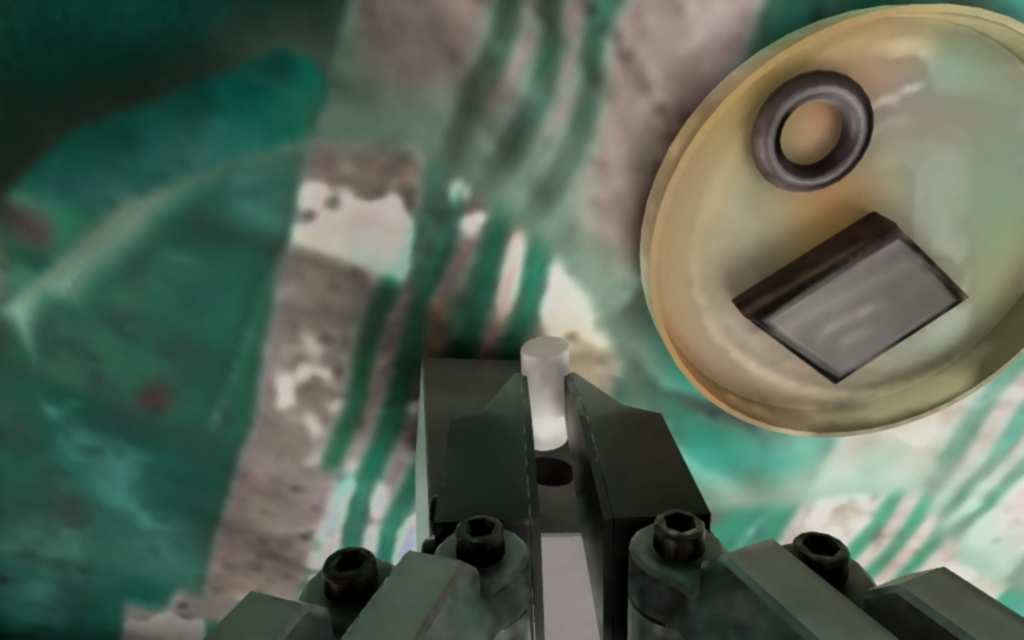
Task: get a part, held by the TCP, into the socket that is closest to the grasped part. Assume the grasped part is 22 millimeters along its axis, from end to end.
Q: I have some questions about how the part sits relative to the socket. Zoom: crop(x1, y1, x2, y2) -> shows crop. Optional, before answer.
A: crop(430, 290, 690, 550)
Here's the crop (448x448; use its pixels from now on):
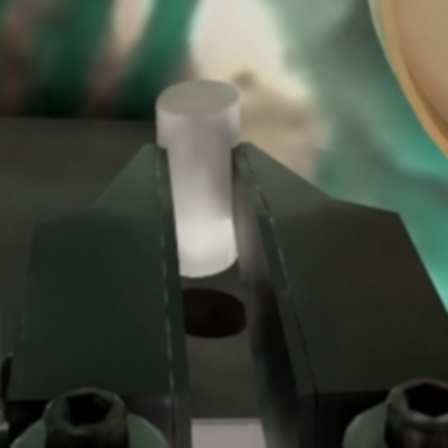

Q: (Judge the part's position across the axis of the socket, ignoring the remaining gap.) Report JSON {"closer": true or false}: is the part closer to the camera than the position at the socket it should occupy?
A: {"closer": true}

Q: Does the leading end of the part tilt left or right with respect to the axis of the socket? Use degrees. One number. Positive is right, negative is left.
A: +11

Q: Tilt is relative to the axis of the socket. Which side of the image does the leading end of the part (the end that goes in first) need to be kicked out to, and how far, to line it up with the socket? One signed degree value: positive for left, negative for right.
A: 11°

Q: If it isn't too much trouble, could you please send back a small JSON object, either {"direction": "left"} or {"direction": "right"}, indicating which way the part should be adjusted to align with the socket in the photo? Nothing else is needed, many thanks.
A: {"direction": "right"}

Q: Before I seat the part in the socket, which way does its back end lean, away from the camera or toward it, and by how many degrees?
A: Toward the camera, by 3 degrees.

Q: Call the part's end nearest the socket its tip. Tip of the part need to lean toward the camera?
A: Yes
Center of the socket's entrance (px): [204, 312]
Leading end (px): [199, 256]
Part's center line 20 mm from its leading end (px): [189, 113]
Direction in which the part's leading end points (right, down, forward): [0.08, 0.89, 0.44]
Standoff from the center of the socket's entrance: 10.2 mm
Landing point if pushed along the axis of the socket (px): [188, 323]
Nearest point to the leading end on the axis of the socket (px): [216, 245]
